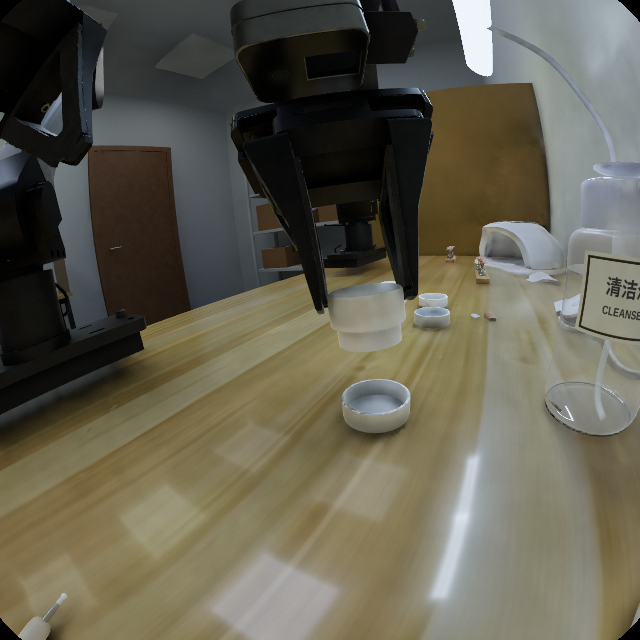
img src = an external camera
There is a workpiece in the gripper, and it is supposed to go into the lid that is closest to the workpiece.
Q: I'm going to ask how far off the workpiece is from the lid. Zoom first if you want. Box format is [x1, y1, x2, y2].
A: [290, 230, 490, 430]
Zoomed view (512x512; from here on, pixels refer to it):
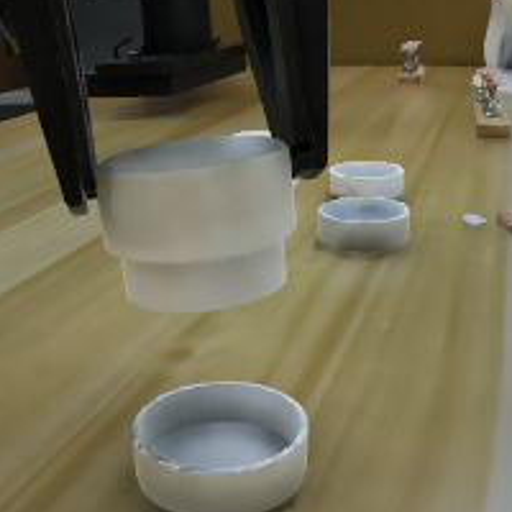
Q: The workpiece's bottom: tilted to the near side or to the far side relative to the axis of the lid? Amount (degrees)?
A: 3 degrees to the near side
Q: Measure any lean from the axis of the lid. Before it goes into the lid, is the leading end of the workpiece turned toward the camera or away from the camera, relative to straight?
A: toward
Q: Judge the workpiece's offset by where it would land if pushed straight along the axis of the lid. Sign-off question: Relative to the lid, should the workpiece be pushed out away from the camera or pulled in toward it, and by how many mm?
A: In toward the camera, 2 mm
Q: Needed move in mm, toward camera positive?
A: 2 mm
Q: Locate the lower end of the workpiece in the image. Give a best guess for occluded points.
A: (206, 283)
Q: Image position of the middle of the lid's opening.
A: (220, 422)
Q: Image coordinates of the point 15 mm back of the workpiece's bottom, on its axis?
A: (196, 202)
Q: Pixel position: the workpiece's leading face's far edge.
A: (205, 261)
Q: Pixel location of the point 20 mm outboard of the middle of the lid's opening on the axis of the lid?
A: (217, 327)
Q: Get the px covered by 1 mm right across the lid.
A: 5.2
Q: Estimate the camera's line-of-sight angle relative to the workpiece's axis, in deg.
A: 72
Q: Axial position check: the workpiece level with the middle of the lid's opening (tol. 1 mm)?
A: No
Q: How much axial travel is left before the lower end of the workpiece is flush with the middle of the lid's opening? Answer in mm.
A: 28 mm
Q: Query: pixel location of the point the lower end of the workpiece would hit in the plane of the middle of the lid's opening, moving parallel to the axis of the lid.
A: (211, 417)
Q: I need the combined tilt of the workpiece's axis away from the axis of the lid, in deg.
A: 5
